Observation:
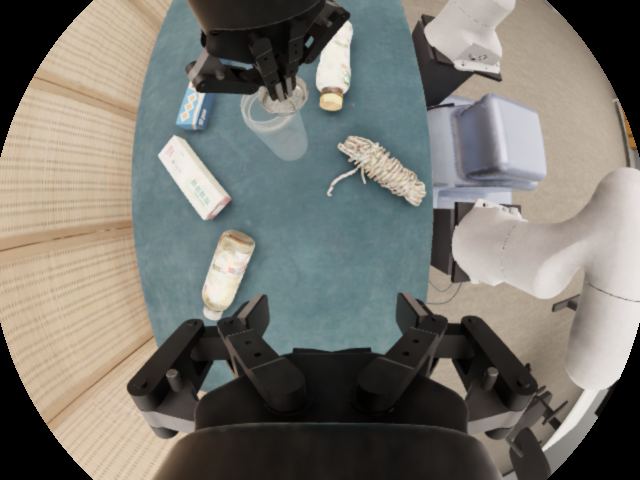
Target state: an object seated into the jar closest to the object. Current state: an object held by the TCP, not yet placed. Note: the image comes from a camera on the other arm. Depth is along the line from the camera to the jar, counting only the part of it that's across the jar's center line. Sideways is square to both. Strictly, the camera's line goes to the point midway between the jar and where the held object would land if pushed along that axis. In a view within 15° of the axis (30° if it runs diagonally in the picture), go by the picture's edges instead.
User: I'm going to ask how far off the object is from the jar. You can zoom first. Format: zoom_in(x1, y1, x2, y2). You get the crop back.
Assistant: zoom_in(220, 60, 360, 200)
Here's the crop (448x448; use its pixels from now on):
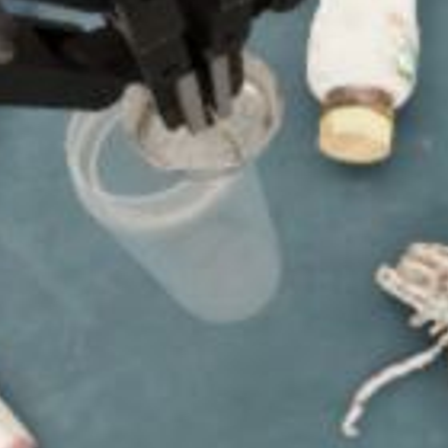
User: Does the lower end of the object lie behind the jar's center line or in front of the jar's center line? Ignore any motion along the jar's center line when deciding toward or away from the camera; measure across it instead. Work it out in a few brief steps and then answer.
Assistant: Lower end at (205, 126), jar at (142, 129)
Gap along the axis ≈ 3.9 mm
Pushed straight in, it lands at (207, 131)
Its miss has a component of 30.4 px toward the viewer
Scale that way ≈ 2.36 px/mm
Offset = 30.4 / 2.36 = 12.9 mm
=> in front
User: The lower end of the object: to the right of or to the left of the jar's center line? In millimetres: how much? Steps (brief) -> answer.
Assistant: Lower end at (205, 126), jar at (142, 129)
Gap along the axis ≈ 3.9 mm
Pushed straight in, it lands at (207, 131)
Its miss has a component of 57.1 px to the right
Scale that way ≈ 2.91 px/mm
Offset = 57.1 / 2.91 = 19.6 mm
=> right, 19.6 mm
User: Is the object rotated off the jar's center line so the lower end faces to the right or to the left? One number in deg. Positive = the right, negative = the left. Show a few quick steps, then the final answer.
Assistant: Lower end at (205, 126)
10 mm back along its center line: (203, 112)
If it were straight, that would be at (200, 113)
The difference has a component of 2.9 px to the right
At about 3.09 px/mm, that's 2.9 / 3.09 = 0.9 mm
Its top leans asin(0.9 / 10) = 5° that way, so its lower end points to the left
=> -5
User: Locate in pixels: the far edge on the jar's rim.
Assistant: (117, 76)
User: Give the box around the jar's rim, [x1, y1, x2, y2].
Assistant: [71, 68, 217, 194]
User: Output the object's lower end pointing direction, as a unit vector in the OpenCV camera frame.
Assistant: [-0.06, -0.11, 0.99]
